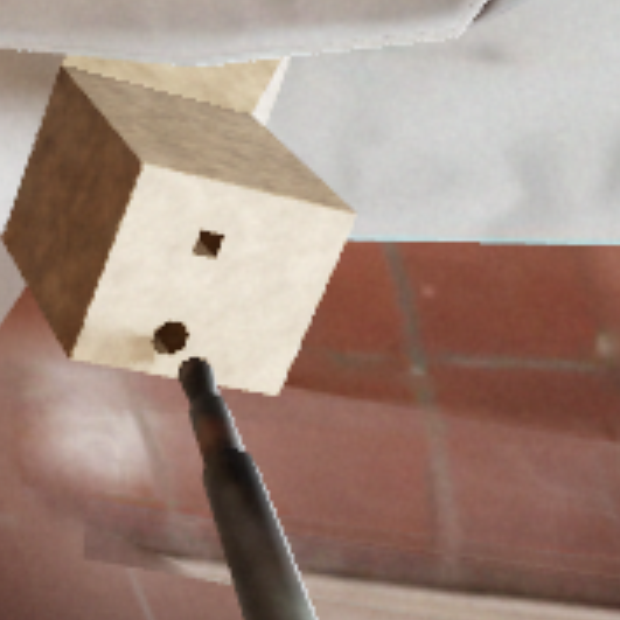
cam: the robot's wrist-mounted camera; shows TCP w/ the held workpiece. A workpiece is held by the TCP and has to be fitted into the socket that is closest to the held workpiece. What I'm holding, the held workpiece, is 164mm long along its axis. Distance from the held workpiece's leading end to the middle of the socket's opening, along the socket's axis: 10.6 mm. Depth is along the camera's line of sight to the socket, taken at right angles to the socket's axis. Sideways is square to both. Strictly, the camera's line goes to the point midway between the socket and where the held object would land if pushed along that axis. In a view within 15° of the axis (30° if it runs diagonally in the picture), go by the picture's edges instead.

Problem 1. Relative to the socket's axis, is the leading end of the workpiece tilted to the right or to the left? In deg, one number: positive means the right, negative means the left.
6
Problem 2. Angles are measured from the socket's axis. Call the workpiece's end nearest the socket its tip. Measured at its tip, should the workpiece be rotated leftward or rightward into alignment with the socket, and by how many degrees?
Leftward, 6°
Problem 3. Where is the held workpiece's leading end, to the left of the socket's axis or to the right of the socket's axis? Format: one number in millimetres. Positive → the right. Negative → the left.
0.1
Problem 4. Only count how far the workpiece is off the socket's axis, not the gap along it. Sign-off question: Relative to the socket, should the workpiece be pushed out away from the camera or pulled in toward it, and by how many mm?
In toward the camera, 1.8 mm
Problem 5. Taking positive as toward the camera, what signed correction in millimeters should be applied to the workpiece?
+1.8 mm
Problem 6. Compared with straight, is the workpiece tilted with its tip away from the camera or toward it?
It's tilted with its tip away from the camera.
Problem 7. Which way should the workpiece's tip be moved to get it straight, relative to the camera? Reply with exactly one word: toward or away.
toward
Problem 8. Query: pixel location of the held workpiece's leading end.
(194, 371)
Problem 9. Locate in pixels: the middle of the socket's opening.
(170, 338)
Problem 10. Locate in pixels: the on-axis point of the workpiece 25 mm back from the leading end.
(211, 421)
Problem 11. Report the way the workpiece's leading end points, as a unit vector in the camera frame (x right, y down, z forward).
[-0.05, -0.31, 0.95]
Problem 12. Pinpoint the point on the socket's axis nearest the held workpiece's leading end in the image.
(189, 365)
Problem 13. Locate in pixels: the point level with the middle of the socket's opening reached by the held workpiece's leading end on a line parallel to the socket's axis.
(175, 344)
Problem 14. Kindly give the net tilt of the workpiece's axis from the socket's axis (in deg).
18
